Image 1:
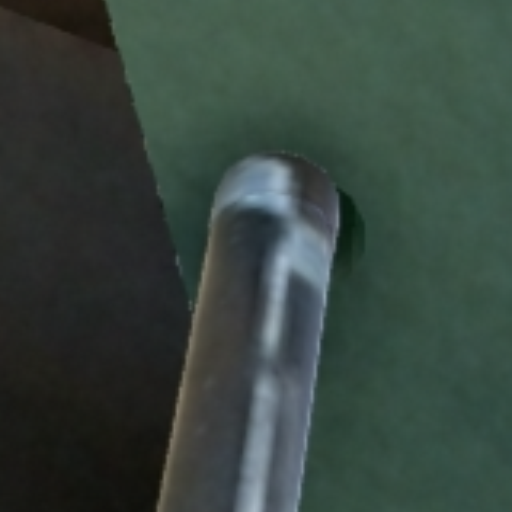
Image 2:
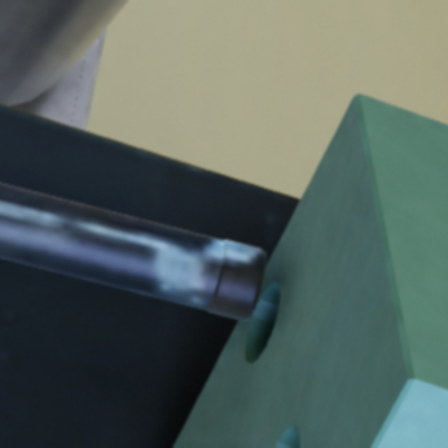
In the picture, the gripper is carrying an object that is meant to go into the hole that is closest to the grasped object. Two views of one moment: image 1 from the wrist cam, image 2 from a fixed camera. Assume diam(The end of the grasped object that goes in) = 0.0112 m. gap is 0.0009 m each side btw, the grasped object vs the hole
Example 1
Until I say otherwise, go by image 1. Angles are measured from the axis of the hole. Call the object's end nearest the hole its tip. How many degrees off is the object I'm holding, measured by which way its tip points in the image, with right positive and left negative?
2°
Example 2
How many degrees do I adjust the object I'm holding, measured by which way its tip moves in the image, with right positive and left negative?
-2°
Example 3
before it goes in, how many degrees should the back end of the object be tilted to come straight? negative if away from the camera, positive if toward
+8°
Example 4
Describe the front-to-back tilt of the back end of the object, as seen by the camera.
Leaning away from the camera
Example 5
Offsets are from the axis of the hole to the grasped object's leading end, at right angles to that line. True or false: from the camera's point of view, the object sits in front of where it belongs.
True
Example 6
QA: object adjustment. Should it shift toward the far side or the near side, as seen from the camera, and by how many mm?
Far side, 5.4 mm
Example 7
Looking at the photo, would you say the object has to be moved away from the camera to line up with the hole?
Yes
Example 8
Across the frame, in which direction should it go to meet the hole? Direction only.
right
